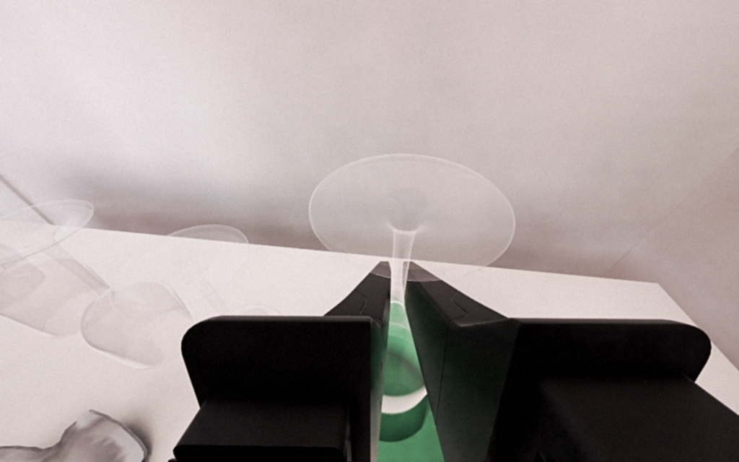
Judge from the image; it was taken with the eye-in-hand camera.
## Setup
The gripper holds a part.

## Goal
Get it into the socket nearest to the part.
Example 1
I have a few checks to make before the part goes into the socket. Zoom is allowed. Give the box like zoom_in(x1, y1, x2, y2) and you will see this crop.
zoom_in(160, 12, 610, 462)
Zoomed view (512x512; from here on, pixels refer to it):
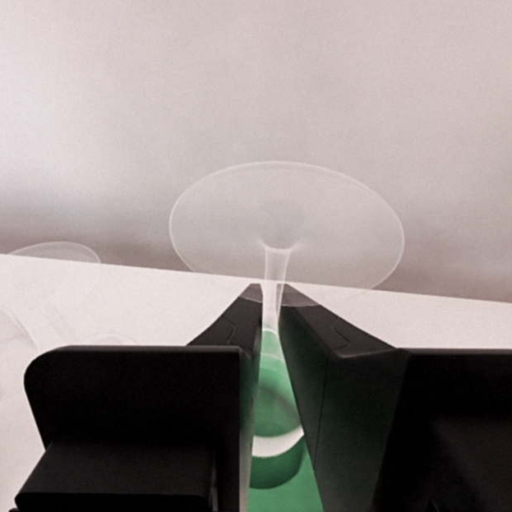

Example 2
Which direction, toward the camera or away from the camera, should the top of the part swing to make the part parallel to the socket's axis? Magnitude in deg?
away, 1.0 deg

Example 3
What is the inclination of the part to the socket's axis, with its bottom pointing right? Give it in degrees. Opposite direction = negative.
-0.2

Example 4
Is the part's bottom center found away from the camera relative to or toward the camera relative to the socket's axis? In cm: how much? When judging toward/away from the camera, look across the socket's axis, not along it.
away, 1.0 cm

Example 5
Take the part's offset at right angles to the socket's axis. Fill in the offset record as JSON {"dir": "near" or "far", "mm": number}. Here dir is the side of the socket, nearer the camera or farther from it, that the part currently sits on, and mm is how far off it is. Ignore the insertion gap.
{"dir": "far", "mm": 10}
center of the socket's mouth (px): (258, 419)
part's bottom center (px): (260, 400)
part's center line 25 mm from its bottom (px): (262, 382)
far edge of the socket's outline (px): (265, 368)
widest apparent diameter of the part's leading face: 104 px
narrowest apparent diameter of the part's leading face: 94 px
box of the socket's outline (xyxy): [205, 368, 312, 488]
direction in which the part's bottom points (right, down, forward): [0.01, 0.73, 0.68]
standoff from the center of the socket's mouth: 0.2 cm
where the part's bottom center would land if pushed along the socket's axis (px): (260, 401)
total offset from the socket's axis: 1.0 cm
